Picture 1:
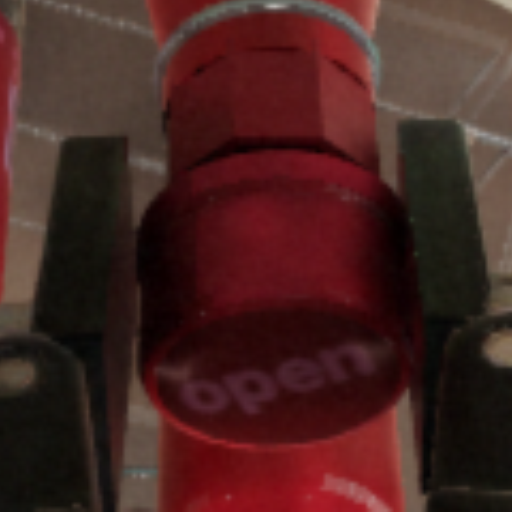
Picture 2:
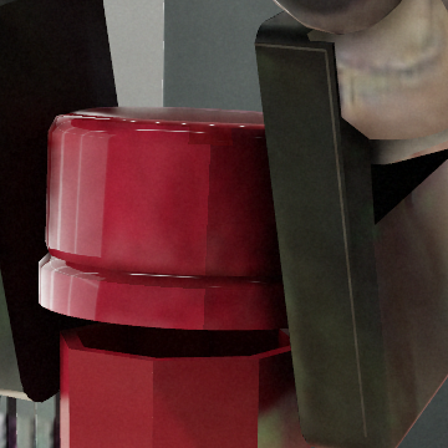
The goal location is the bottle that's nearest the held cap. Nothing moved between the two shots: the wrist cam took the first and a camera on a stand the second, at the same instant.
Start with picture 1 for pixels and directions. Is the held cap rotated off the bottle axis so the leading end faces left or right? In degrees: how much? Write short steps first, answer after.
Leading end at (274, 239)
10 mm back along its center line: (276, 318)
If it were straight, that would be at (278, 316)
The difference has a component of 1.5 px left
At about 9.77 px/mm, that's 1.5 / 9.77 = 0.2 mm
Its tail end leans asin(0.2 / 10) = 1° that way, so its leading end points right
So: 1° right
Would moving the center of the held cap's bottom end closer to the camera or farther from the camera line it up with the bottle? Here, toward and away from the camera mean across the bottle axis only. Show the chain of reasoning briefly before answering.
Picture 1: leading end at (274, 239), bottle at (273, 207)
Picture 2: leading end at (196, 304), bottle at (185, 337)
Let g be the gap along the axis, d the offset away from picture 1's camera, and s the offset to the right in picture 1
s ≈ -0.1 mm
In picture 1 it looks 3.4 mm out along the axis: 0.77 g + 0.63 d = 3.4
In picture 2 it looks 3.1 mm out along the axis: 0.98 g + 0.15 d + 0.09 s = 3.1
Solving: g = 2.9 mm, d = 1.9 mm
So: Closer
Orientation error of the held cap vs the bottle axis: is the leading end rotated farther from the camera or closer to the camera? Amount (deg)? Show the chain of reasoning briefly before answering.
If it were straight, the held cap would be seen about 52° from end-on
It's seen about 53° from end-on
Its tail end leans 53 - 52 = 1° farther from the camera, so its leading end points closer to the camera
So: 1° closer
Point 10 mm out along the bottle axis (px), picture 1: (277, 283)
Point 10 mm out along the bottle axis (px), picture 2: (186, 230)
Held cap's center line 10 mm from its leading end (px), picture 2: (199, 197)
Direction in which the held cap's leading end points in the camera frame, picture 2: [-0.04, 0.98, 0.17]
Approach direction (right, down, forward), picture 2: [-0.02, 0.98, 0.18]
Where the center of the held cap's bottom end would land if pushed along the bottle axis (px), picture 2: (195, 334)
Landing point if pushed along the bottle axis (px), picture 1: (273, 217)
